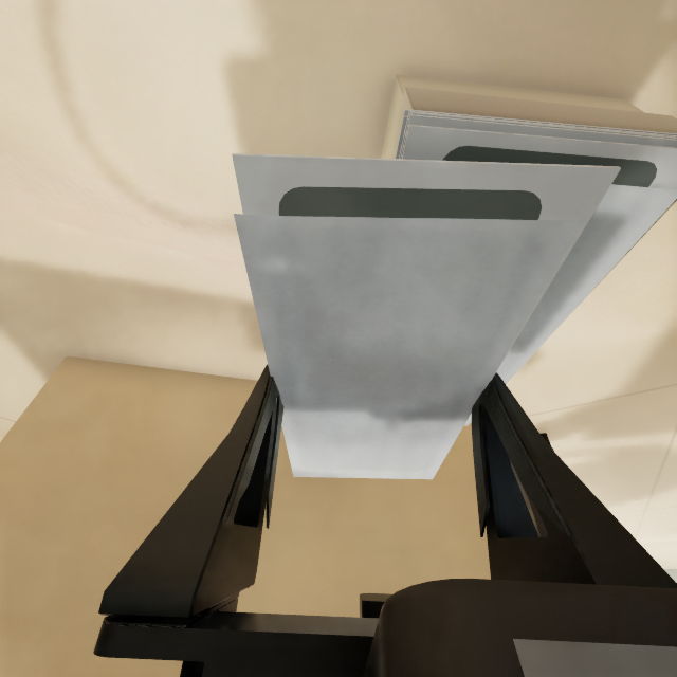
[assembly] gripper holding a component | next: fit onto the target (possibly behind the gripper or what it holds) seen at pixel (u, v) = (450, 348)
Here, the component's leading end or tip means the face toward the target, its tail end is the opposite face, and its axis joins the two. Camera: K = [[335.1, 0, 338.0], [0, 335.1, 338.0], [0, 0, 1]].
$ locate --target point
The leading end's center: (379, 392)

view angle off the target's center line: 56°
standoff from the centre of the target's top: 26.3 mm
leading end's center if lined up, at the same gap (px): (463, 398)
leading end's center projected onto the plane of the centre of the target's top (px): (375, 341)
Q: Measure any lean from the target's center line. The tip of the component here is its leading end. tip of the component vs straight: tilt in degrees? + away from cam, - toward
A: +5°
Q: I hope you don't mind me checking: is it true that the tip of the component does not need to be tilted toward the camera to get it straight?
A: No
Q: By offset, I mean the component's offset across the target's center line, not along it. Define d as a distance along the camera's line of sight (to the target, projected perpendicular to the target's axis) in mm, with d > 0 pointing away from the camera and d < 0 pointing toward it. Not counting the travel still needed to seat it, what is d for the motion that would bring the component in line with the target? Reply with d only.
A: 14.7
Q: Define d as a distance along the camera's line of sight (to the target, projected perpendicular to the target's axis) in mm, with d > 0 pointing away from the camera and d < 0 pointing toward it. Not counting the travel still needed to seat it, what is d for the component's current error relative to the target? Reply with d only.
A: -14.7
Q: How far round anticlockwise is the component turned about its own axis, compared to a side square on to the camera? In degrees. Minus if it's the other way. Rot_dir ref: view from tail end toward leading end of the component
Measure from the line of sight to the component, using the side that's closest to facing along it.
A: -9
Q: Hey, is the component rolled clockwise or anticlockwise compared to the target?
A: anticlockwise
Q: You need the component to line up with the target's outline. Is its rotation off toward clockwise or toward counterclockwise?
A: It's off toward counterclockwise.
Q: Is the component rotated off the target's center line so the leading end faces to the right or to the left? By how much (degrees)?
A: left, 1°
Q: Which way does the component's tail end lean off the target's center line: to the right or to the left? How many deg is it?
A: right, 1°
